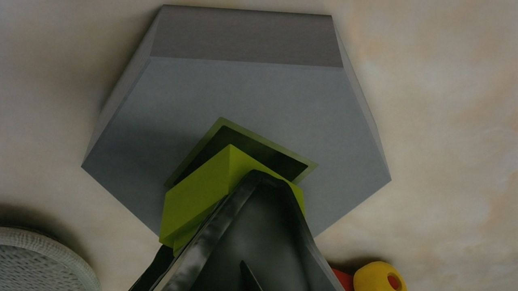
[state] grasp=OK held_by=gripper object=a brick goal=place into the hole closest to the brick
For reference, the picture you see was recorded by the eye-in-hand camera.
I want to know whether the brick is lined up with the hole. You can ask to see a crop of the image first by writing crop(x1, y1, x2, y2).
crop(80, 31, 340, 291)
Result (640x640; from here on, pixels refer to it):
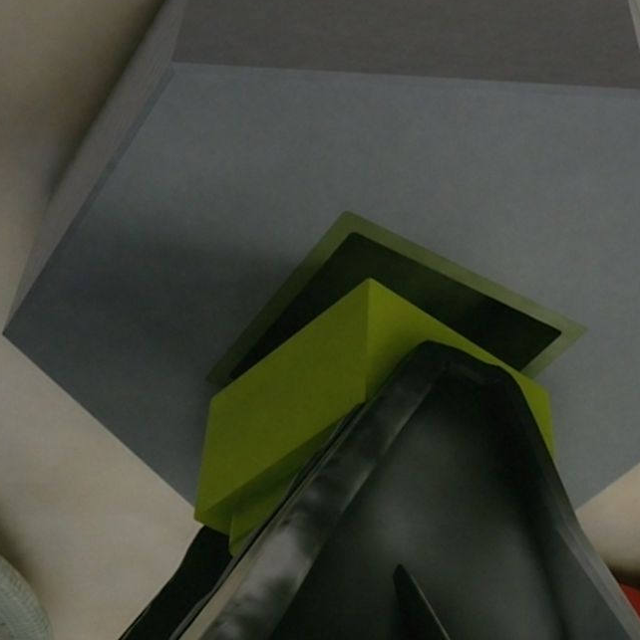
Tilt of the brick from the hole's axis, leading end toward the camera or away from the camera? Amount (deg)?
toward, 0.7°
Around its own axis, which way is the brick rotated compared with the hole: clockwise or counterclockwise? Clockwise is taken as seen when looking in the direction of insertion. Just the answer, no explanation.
clockwise
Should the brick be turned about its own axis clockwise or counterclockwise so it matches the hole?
counterclockwise
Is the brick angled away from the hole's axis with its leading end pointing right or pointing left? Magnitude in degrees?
left, 0.3°
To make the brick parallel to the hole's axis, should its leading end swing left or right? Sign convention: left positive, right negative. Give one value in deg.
-0.3
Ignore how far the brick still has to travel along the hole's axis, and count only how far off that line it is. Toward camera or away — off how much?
2.8 mm away from the camera.
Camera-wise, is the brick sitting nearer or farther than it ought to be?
farther
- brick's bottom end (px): (379, 393)
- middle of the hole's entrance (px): (392, 354)
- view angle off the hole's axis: 48.5°
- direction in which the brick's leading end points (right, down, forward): [-0.02, -0.72, 0.70]
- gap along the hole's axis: 4.5 mm
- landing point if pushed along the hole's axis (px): (380, 368)
